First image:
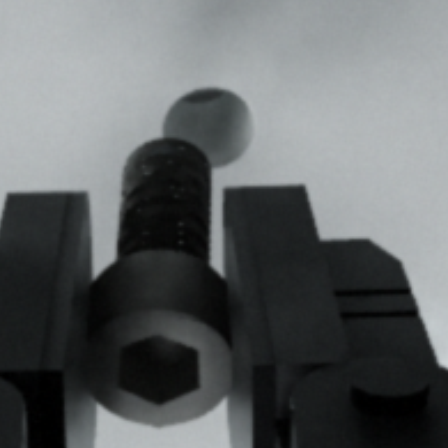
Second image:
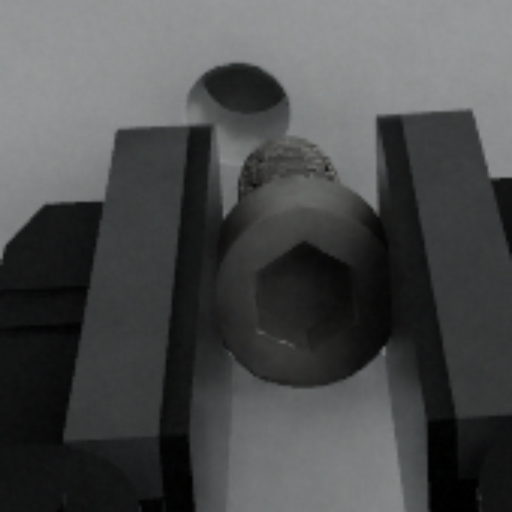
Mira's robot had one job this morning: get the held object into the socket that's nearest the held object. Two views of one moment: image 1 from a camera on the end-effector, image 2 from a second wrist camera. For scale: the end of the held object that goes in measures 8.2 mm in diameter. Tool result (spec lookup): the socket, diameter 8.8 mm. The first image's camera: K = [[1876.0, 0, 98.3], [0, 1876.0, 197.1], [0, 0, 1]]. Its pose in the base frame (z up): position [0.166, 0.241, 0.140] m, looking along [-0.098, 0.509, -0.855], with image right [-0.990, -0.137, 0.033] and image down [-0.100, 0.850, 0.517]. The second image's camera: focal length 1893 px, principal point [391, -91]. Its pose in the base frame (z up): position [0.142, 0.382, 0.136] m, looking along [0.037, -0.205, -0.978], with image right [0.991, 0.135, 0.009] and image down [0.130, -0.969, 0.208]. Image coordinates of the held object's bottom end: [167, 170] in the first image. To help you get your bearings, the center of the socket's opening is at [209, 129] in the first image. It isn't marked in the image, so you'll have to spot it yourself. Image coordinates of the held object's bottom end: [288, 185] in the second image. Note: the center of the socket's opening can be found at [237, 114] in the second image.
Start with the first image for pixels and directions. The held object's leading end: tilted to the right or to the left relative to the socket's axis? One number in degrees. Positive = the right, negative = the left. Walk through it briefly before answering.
Leading end at [167, 170]
20 mm back along its center line: [160, 306]
If it were straight, that would be at [182, 290]
The difference has a component of 23.9 px to the left
At about 11.84 px/mm, that's 23.9 / 11.84 = 2.0 mm
Its rear end leans asin(2.0 / 20) = 6° that way, so its leading end points to the right
So: 6

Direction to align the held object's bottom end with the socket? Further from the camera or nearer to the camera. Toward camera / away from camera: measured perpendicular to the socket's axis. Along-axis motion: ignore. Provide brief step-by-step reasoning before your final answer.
The first image: leading end at [167, 170], socket at [209, 129]
The second image: leading end at [288, 185], socket at [237, 114]
Let g be the gap along the axis, d the offset away from the first image's camera, and s the offset to the right in the first image
s ≈ -4.6 mm
In the first image it looks 3.2 mm out along the axis: 0.49 g + 0.87 d + 0.02 s = 3.2
In the second image it looks 4.8 mm out along the axis: 0.32 g - 0.88 d + 0.35 s = 4.8
Solving: g = 11.9 mm, d = -2.9 mm
So: Further

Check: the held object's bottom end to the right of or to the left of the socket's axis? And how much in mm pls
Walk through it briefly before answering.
Leading end at [167, 170], socket at [209, 129]
Gap along the axis ≈ 11.8 mm
Pushed straight in, it lands at [159, 110]
Its miss has a component of 46.3 px to the left
Scale that way ≈ 10.11 px/mm
Offset = 46.3 / 10.11 = 4.6 mm
So: 4.6 mm left
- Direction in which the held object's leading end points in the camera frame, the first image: [0.06, -0.59, 0.81]
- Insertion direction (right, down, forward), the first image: [-0.03, -0.52, 0.86]
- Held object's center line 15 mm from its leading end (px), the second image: [297, 240]
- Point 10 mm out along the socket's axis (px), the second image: [228, 152]
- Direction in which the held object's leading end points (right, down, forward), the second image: [-0.10, -0.13, 0.99]
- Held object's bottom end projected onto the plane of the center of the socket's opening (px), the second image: [294, 138]

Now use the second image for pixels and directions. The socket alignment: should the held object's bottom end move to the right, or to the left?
Left

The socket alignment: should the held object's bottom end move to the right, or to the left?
Left
